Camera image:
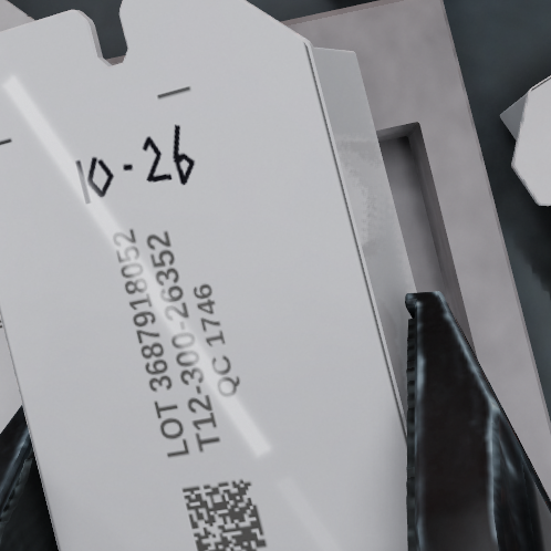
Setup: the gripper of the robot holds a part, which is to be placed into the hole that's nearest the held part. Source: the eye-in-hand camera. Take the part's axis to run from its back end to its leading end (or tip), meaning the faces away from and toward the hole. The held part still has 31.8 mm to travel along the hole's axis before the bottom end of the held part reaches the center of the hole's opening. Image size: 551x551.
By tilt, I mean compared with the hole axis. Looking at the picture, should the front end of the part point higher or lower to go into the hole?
lower
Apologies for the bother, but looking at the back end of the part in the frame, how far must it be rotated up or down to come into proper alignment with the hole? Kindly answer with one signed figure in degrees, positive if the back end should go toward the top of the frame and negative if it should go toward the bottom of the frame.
+12°
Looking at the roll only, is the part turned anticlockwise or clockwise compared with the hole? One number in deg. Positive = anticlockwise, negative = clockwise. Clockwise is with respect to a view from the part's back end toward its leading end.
1
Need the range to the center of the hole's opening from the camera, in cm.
15.6 cm
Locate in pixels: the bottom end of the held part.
[267, 331]
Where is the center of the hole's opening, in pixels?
[333, 355]
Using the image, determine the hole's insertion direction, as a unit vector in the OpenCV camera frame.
[0.03, 0.16, 0.99]
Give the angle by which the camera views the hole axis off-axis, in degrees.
5
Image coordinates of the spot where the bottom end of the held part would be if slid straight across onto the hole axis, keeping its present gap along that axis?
[344, 375]
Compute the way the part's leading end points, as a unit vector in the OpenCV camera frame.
[0.27, -0.05, 0.96]
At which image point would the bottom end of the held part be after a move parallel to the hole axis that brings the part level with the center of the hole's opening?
[272, 321]
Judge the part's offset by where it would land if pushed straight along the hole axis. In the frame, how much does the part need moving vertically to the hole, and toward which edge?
5.3 mm, toward the bottom edge
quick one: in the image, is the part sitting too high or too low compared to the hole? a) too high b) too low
a
